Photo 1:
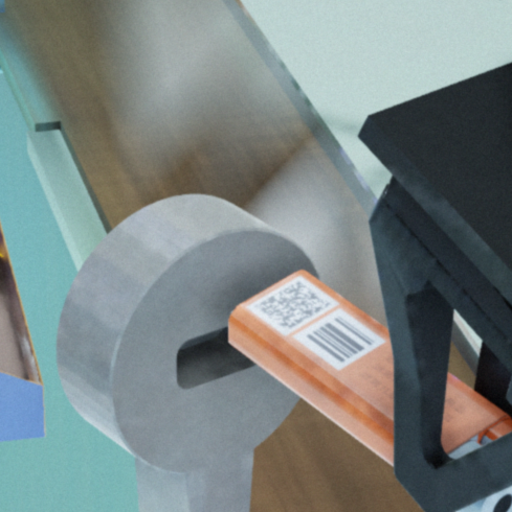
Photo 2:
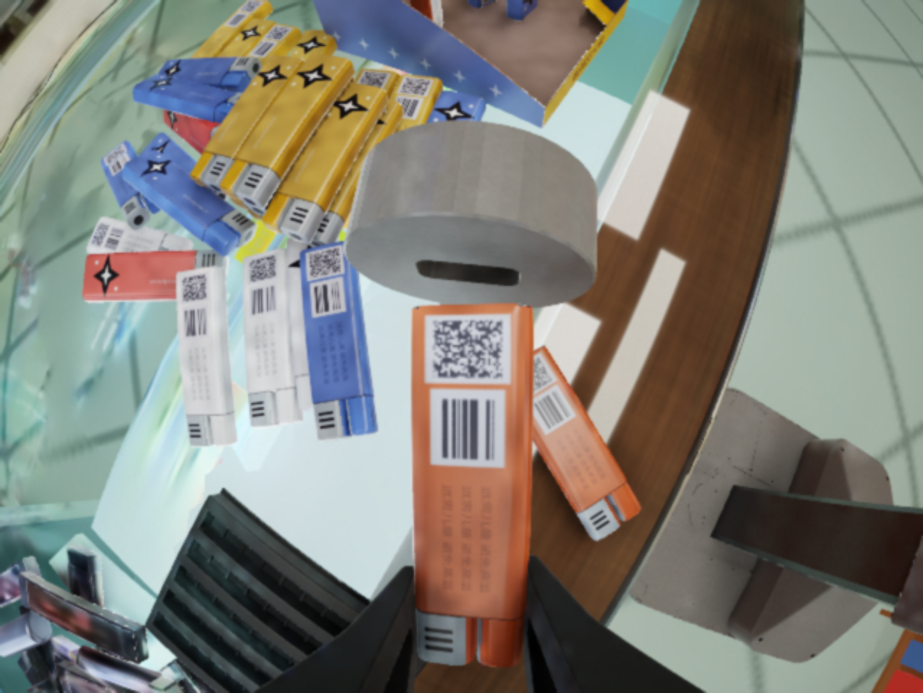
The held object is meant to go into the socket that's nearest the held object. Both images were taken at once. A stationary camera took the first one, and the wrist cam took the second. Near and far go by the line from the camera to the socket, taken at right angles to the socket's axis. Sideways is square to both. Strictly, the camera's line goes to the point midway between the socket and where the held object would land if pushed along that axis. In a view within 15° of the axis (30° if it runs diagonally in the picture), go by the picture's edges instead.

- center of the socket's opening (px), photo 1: (221, 353)
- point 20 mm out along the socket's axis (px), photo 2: (458, 350)
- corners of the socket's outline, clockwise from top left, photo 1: (176, 343), (266, 313), (265, 361), (176, 393)
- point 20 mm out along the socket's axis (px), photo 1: (271, 386)

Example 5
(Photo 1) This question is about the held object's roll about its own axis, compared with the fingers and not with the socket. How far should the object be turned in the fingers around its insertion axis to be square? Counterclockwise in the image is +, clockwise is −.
-10°

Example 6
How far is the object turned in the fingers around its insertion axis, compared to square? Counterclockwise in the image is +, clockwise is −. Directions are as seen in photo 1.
10°
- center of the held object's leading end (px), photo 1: (266, 306)

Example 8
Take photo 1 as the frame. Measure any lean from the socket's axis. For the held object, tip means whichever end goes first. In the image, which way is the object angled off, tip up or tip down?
Tip up

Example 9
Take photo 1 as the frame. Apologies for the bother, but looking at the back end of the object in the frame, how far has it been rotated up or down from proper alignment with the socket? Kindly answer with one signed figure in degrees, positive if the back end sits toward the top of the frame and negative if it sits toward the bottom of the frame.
-3°

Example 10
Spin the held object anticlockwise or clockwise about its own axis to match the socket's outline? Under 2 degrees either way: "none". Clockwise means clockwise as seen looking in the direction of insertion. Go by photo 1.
clockwise

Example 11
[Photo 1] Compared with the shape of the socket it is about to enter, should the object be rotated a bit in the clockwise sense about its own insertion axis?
Yes
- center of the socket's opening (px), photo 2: (468, 273)

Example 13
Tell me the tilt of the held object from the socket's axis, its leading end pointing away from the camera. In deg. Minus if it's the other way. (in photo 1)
-11

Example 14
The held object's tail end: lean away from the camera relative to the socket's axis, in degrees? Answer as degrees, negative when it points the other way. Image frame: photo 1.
11
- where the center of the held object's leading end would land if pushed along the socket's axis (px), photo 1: (232, 284)
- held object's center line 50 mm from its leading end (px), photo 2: (471, 538)
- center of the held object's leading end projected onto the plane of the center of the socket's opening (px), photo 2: (479, 247)

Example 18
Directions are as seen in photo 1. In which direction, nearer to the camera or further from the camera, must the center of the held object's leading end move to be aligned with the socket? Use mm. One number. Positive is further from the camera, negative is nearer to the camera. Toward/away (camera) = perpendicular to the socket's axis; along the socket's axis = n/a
9.6

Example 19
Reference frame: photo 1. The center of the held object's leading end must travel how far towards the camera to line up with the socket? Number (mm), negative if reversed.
-9.6
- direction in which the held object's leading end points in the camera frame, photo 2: [0.00, -1.00, 0.03]
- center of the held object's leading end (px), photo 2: (472, 307)
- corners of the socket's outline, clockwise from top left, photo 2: (413, 258), (522, 269), (517, 287), (420, 277)

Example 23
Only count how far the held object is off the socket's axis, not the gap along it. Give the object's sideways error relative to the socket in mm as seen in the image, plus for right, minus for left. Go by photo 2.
+1.9 mm

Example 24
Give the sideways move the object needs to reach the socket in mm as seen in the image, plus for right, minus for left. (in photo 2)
-1.9 mm
